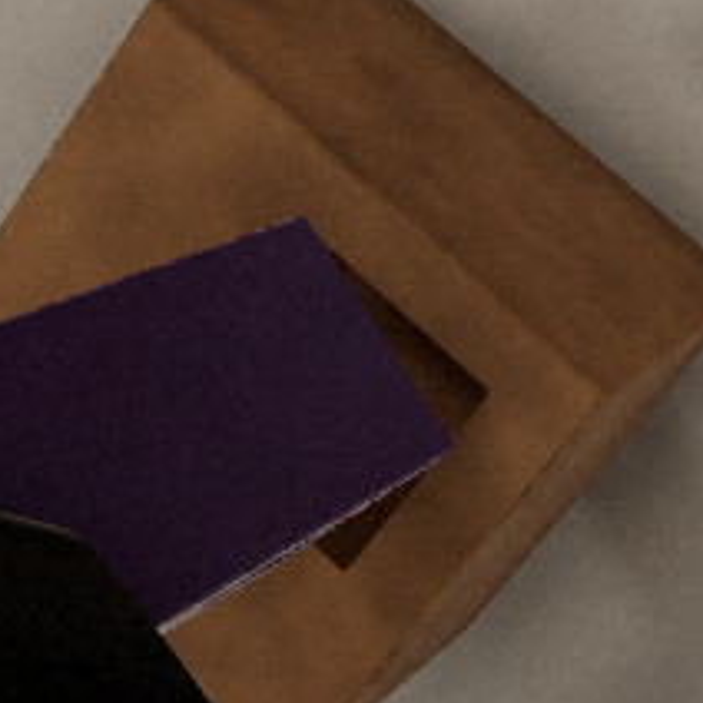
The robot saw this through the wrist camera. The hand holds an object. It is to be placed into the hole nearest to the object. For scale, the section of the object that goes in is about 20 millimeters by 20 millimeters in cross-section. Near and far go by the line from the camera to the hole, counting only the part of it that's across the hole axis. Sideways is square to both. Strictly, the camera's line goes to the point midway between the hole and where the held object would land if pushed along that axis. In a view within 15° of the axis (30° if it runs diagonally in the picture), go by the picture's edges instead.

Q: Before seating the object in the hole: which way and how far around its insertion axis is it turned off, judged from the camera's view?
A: clockwise 16°

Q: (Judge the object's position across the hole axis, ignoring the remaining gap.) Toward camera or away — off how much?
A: 7.3 mm toward the camera.

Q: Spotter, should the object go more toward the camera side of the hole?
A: No

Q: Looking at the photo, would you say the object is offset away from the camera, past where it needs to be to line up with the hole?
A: No

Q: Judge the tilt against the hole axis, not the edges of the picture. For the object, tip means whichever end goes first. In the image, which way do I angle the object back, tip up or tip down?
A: Tip up

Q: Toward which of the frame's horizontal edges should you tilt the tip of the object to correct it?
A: Toward the top edge

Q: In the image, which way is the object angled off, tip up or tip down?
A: Tip down

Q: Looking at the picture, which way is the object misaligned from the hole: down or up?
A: Up

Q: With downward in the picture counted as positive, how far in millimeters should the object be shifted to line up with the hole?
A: +1.3 mm

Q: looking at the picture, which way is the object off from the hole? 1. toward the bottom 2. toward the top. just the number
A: 2
